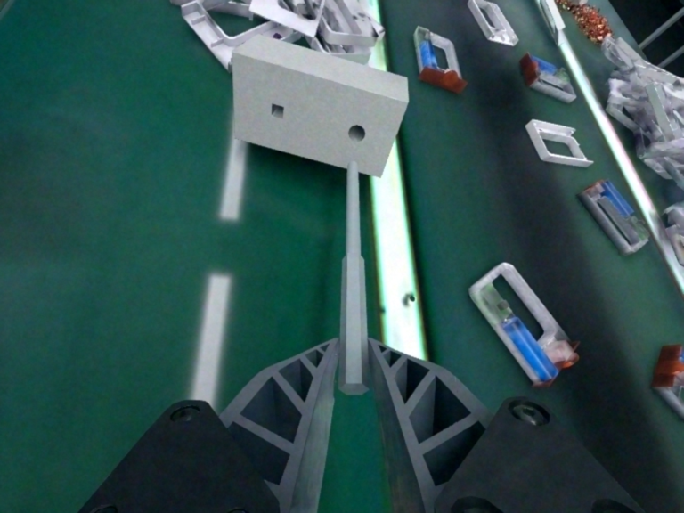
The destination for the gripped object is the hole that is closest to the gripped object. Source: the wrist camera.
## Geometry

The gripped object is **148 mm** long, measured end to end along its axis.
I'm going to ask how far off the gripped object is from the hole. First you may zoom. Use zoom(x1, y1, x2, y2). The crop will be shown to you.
zoom(310, 100, 410, 200)
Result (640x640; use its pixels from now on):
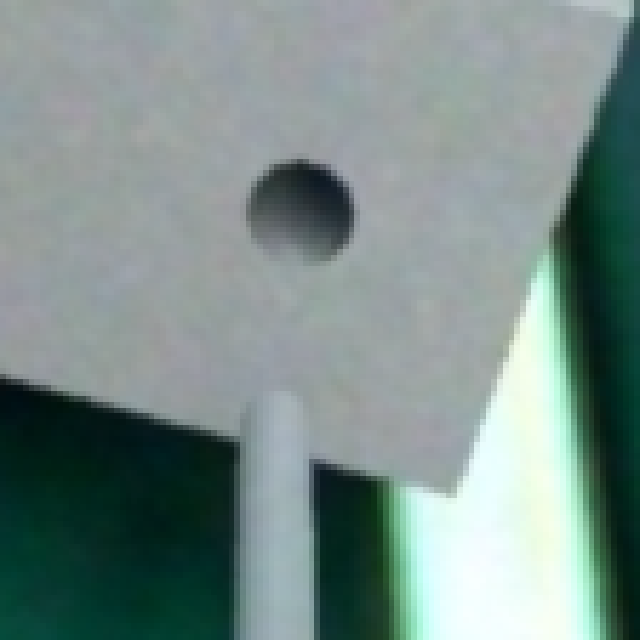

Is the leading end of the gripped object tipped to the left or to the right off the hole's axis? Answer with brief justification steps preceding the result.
Leading end at (273, 420)
30 mm back along its center line: (274, 576)
If it were straight, that would be at (239, 580)
The difference has a component of 33.2 px to the right
At about 10.78 px/mm, that's 33.2 / 10.78 = 3.1 mm
Its tail end leans asin(3.1 / 30) = 6° that way, so its leading end points to the left
Final answer: Left

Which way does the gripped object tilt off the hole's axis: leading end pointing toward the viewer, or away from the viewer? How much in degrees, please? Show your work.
Leading end at (273, 420)
30 mm back along its center line: (274, 576)
If it were straight, that would be at (239, 580)
The difference has a component of 10.6 px toward the viewer
At about 9.1 px/mm, that's 10.6 / 9.1 = 1.2 mm
Its tail end leans asin(1.2 / 30) = 2° that way, so its leading end points away from the viewer
Final answer: Away, 2°

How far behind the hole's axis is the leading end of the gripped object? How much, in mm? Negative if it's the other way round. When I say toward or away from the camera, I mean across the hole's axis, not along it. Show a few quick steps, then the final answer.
Leading end at (273, 420), hole at (301, 214)
Gap along the axis ≈ 29.4 mm
Pushed straight in, it lands at (301, 293)
Its miss has a component of 76.3 px away from the viewer
Scale that way ≈ 8.57 px/mm
Offset = 76.3 / 8.57 = 8.9 mm
Final answer: 8.9
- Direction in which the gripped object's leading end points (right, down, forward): [0.02, -0.70, 0.72]
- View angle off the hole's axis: 24°
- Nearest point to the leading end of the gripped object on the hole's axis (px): (272, 338)
